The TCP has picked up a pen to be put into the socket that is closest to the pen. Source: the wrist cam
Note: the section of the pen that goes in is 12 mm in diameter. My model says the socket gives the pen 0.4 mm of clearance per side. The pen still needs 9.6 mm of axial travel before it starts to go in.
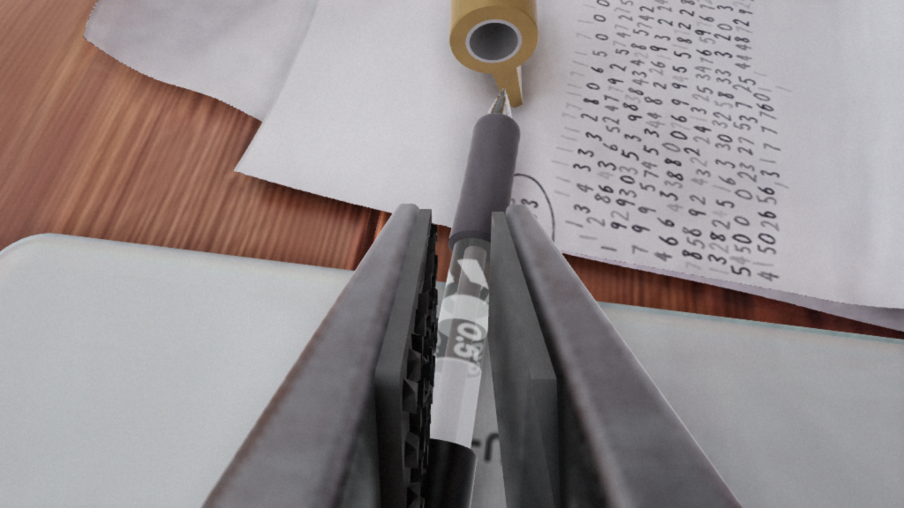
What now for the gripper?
Swing the pen's back end 7.4 degrees right and 12.4 degrees to the far side, pivoting on its leading end. Shift the pen 3 mm left and 7 mm to the near side. Then push it straight in.
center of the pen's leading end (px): [504, 88]
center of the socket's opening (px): [493, 42]
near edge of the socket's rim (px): [492, 22]
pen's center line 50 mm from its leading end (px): [477, 238]
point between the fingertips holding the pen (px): [461, 274]
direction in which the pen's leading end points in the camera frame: [0.17, -0.82, 0.55]
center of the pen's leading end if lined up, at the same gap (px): [494, 71]
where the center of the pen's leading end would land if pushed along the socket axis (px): [503, 61]
